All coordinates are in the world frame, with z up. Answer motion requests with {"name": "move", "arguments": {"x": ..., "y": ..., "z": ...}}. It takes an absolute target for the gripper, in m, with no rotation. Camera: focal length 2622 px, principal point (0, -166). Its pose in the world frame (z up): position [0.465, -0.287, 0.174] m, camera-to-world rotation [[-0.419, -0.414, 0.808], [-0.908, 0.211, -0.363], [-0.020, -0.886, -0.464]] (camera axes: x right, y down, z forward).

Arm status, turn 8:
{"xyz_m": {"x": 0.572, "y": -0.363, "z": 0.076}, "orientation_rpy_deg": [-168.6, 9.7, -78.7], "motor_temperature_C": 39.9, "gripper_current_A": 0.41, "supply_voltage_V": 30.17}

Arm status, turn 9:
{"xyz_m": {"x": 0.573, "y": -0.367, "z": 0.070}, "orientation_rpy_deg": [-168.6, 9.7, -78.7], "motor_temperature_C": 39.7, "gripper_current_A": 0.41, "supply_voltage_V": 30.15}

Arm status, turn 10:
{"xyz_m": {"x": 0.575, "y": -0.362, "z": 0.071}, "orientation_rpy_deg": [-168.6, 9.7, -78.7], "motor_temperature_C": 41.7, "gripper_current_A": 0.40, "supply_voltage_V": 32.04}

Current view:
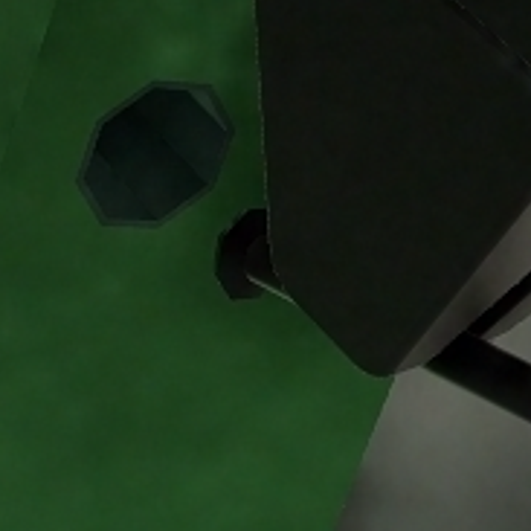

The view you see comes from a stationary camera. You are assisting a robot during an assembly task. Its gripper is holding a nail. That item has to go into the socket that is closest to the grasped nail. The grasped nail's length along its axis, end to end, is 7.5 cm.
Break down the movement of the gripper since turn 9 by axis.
{"x": 0.002, "y": 0.005, "z": 0.001}
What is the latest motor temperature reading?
41.7 C
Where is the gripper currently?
{"x": 0.575, "y": -0.362, "z": 0.071}
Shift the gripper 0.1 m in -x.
{"name": "move", "arguments": {"x": 0.475, "y": -0.362, "z": 0.071}}
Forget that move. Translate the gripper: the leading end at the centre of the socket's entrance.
{"name": "move", "arguments": {"x": 0.587, "y": -0.362, "z": 0.071}}
